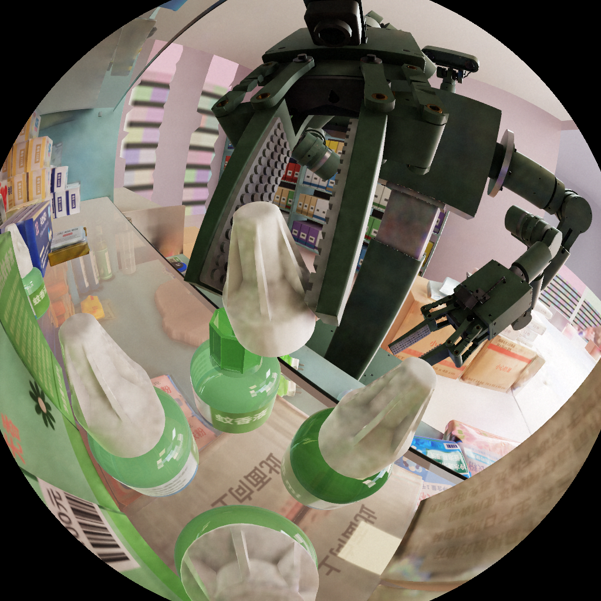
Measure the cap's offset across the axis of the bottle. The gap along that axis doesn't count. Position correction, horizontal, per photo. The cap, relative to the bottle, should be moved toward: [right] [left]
Left

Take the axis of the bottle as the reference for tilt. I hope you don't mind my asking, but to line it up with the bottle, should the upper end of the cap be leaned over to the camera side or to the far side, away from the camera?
Far side

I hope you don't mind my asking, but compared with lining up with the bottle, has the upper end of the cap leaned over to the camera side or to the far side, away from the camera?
Camera side

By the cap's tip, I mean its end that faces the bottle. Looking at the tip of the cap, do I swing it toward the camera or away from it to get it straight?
Toward

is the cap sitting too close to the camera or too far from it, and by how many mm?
too close to the camera, 5 mm

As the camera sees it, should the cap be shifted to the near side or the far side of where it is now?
the far side

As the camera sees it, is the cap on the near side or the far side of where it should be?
the near side

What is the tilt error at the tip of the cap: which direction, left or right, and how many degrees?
Right, 14.8°
